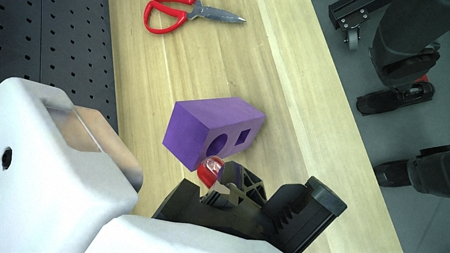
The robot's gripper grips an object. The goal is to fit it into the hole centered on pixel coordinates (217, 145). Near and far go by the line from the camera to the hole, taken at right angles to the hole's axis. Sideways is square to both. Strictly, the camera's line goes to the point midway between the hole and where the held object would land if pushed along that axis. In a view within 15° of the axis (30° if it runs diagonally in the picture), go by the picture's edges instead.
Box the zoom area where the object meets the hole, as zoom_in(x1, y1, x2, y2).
zoom_in(150, 100, 260, 210)
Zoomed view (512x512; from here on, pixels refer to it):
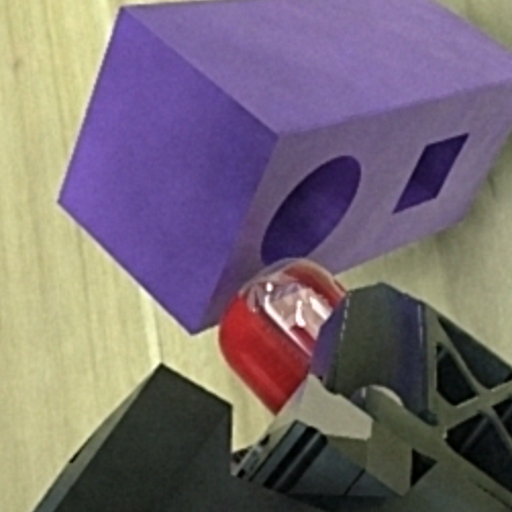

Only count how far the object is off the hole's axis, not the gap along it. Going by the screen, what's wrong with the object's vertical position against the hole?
It's low

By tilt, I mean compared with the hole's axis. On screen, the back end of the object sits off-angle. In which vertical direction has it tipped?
Down

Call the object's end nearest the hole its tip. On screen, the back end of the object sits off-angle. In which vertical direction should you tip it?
Up

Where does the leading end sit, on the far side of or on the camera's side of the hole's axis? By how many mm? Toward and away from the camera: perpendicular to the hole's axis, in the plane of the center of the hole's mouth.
Camera's side, 4.8 mm

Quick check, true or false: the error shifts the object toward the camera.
True
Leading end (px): (256, 295)
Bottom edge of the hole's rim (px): (265, 266)
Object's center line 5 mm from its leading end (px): (276, 315)
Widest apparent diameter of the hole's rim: 140 px
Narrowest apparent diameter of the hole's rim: 57 px
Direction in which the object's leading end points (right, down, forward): [-0.68, -0.60, 0.43]
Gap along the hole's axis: 4.3 mm
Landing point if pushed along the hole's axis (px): (239, 279)
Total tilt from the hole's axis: 3 deg
